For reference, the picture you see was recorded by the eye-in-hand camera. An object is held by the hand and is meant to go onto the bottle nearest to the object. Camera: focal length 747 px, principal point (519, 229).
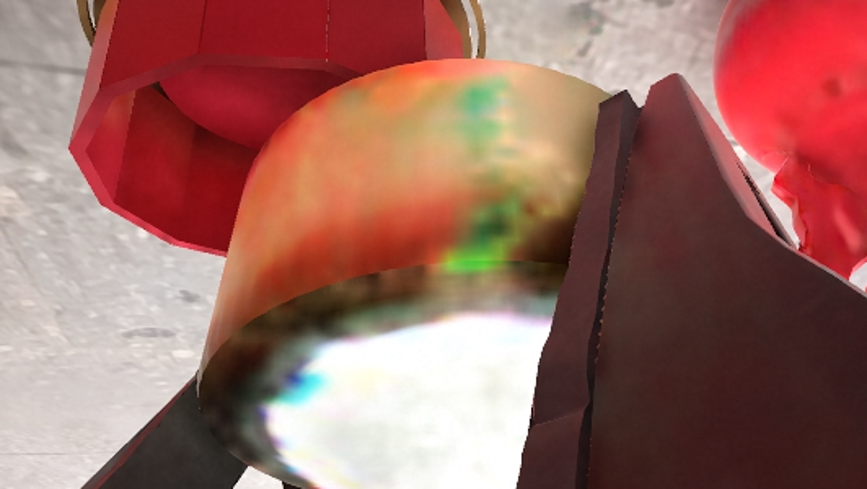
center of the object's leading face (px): (466, 225)
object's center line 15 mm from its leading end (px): (472, 347)
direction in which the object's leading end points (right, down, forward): [-0.09, -0.77, 0.63]
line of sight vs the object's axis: 50 deg
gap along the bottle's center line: 5.8 mm
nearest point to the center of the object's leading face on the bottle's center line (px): (280, 229)
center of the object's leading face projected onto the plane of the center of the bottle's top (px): (463, 180)
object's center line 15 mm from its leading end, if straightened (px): (475, 359)

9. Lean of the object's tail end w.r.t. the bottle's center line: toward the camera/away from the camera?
toward

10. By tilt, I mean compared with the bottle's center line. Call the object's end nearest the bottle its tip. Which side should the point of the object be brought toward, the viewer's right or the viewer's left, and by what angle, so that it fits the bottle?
The viewer's left, 2°
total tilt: 10 deg
